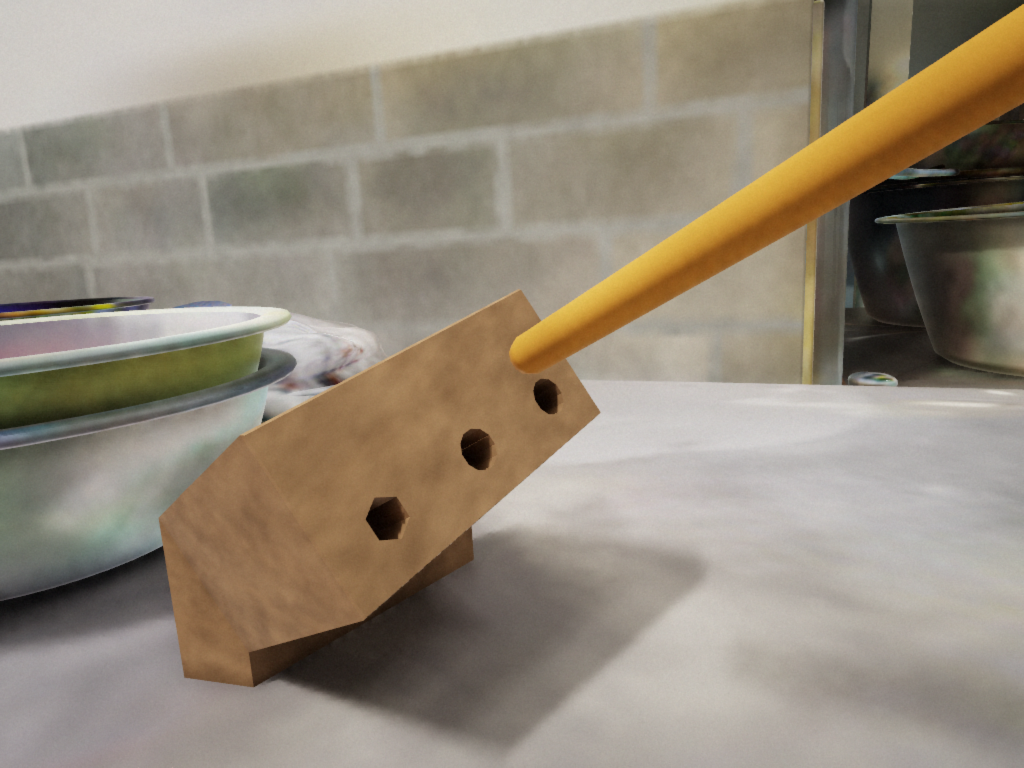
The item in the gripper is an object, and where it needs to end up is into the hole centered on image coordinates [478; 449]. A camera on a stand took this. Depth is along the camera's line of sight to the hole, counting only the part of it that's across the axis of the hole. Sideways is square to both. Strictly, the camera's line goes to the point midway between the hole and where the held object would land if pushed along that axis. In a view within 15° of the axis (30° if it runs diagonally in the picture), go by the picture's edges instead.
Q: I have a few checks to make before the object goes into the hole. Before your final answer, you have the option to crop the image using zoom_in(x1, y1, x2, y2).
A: zoom_in(340, 190, 700, 550)
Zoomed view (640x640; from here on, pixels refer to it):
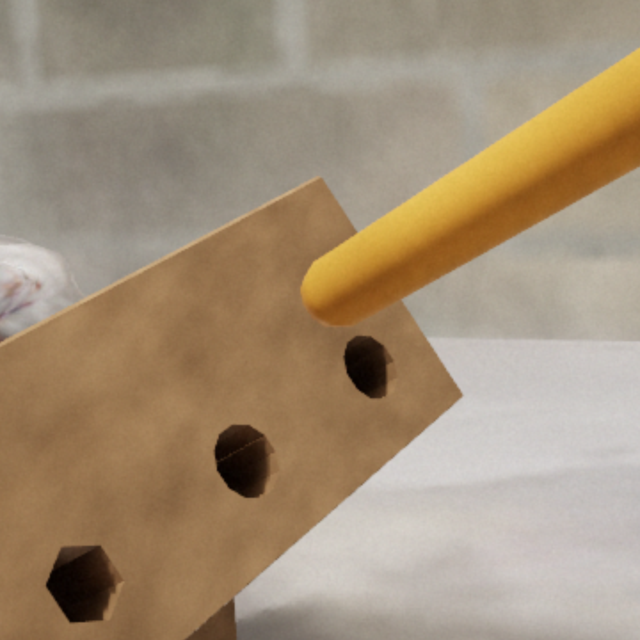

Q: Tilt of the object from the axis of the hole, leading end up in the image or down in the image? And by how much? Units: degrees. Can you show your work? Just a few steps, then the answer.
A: Leading end at (324, 299)
30 mm back along its center line: (593, 135)
If it were straight, that would be at (591, 125)
The difference has a component of 10.8 px down in the image
At about 14.6 px/mm, that's 10.8 / 14.6 = 0.7 mm
Its back end leans asin(0.7 / 30) = 1° that way, so its leading end points up in the image
Answer: up, 1°

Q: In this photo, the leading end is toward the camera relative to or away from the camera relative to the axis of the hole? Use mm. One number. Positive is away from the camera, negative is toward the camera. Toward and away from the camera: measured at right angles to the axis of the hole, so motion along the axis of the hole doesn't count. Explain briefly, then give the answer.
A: Leading end at (324, 299), hole at (247, 460)
Gap along the axis ≈ 23.3 mm
Pushed straight in, it lands at (182, 392)
Its miss has a component of 20.5 px toward the camera
Scale that way ≈ 7.75 px/mm
Offset = 20.5 / 7.75 = 2.6 mm
Answer: -2.6
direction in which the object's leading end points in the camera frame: [-0.60, 0.34, 0.72]
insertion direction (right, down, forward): [-0.60, 0.37, 0.71]
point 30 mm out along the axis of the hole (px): (448, 352)
